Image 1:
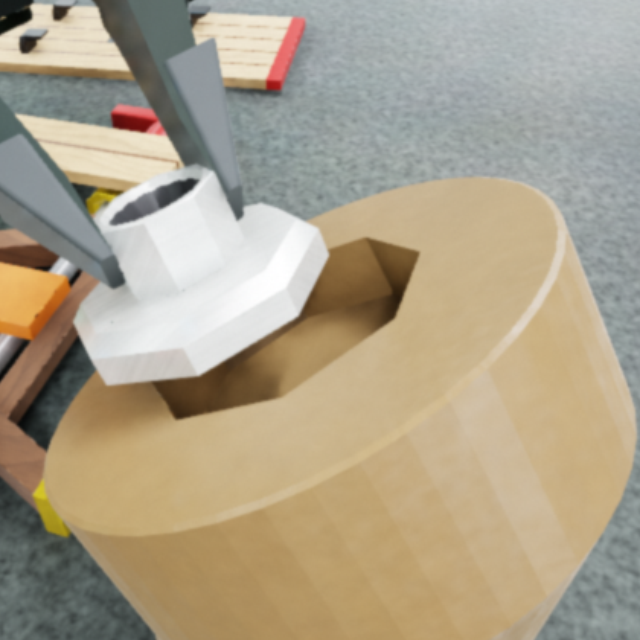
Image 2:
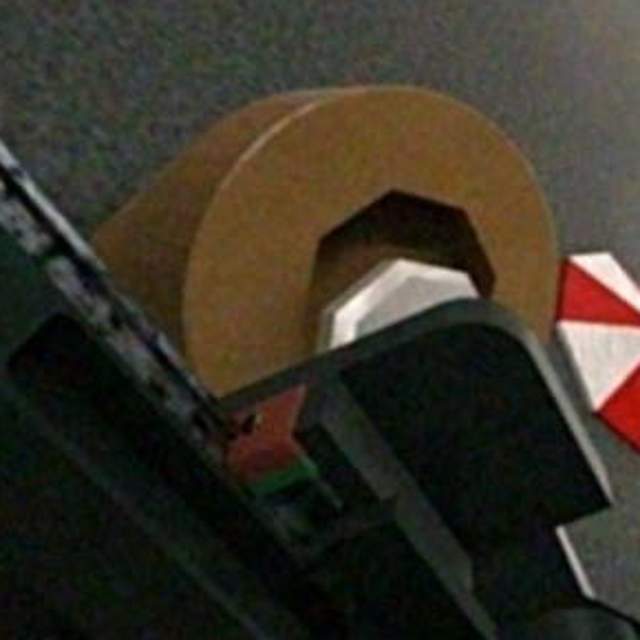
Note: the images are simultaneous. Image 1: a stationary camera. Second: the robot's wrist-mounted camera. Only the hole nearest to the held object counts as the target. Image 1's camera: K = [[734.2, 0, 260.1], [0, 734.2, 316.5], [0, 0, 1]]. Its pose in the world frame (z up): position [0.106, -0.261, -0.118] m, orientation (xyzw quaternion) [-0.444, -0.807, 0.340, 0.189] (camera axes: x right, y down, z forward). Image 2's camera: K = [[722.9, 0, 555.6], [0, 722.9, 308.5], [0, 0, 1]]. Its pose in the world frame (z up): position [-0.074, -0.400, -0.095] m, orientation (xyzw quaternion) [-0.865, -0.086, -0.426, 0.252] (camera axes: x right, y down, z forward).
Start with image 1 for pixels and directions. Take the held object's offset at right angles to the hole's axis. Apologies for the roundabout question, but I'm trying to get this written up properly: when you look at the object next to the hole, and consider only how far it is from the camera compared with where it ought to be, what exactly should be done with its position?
Move it closer to the camera

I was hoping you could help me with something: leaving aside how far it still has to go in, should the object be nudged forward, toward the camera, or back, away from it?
forward

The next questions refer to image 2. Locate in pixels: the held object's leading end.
(404, 364)

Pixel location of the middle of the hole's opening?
(407, 302)

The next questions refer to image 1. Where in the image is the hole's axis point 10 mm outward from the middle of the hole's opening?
(253, 273)

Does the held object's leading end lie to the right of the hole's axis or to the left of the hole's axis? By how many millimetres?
Left, 10.2 mm

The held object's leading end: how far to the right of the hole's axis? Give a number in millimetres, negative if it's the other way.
-10.2

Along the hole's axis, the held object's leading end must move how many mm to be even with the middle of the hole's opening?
6.8 mm

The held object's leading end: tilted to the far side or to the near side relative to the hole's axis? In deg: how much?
Far side, 7°

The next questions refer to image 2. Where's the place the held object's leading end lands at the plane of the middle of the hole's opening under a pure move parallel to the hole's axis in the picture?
(389, 357)

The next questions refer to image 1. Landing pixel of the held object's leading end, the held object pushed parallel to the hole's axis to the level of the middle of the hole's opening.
(223, 331)

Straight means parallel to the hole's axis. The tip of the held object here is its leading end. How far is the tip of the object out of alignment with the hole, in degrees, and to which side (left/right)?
5 degrees, left

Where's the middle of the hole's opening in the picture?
(280, 319)

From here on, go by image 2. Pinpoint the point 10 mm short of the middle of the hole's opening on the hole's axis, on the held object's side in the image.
(430, 309)

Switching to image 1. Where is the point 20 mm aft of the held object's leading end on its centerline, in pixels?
(158, 210)

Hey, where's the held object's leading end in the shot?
(205, 303)
